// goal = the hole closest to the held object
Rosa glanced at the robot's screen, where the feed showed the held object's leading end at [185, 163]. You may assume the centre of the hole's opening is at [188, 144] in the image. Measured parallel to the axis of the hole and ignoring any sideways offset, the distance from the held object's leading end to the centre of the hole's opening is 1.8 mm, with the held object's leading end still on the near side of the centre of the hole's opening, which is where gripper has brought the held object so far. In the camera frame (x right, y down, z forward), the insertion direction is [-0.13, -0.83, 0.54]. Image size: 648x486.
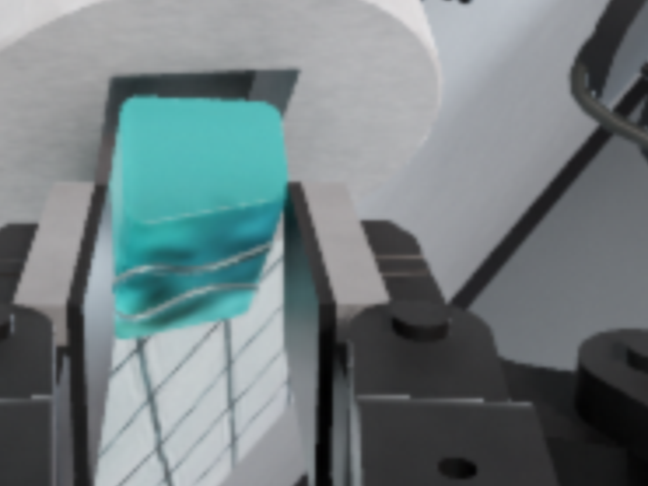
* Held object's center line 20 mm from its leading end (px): [194, 294]
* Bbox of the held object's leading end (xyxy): [103, 93, 278, 223]
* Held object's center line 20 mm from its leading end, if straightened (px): [210, 298]
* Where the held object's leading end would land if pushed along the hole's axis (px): [183, 151]
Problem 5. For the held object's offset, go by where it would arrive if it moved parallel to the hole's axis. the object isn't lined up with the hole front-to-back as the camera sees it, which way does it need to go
forward, toward the camera
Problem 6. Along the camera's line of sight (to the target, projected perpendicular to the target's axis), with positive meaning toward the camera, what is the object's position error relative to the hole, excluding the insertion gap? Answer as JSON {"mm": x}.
{"mm": -1.6}
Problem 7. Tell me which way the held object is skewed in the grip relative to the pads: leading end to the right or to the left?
Left
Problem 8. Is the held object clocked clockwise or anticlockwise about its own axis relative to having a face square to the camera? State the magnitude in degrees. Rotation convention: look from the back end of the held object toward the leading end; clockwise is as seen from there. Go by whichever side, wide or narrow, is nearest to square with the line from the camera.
Clockwise, 10°
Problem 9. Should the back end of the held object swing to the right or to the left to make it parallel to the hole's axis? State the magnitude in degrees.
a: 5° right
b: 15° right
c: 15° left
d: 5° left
a
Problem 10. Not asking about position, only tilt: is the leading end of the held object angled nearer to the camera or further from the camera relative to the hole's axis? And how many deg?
Further, 4°
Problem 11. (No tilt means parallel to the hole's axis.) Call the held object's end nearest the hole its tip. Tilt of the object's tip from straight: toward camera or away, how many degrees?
Away, 4°
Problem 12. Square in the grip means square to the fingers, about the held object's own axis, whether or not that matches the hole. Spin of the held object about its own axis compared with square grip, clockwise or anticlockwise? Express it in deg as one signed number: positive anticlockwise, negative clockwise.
-8
